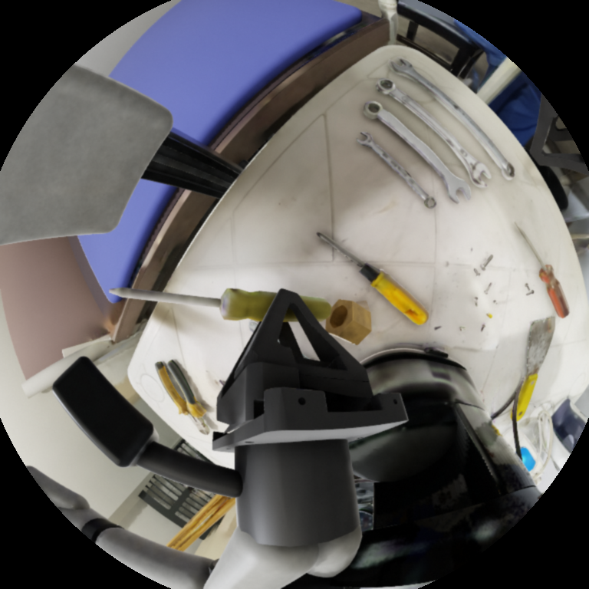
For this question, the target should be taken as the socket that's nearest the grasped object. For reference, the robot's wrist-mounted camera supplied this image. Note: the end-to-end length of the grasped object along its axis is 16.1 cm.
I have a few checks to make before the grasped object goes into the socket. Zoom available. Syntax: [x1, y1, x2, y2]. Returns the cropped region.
[300, 280, 400, 380]
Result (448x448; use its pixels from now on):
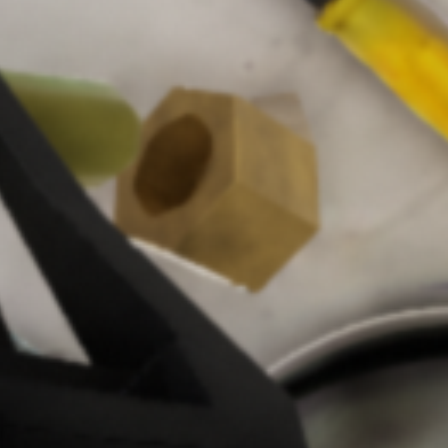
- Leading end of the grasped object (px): (121, 135)
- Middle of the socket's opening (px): (172, 164)
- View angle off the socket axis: 51°
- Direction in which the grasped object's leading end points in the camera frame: [0.82, 0.09, 0.56]
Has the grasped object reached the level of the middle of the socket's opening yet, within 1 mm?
No
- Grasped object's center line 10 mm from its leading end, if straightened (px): (82, 114)
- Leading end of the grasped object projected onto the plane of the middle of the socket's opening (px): (172, 164)
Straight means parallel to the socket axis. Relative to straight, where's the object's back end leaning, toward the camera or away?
It's leaning toward the camera.
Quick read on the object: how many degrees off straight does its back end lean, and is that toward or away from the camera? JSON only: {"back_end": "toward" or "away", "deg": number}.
{"back_end": "toward", "deg": 10}
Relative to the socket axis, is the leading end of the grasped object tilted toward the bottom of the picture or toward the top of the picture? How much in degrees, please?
18° up
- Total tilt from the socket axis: 21°
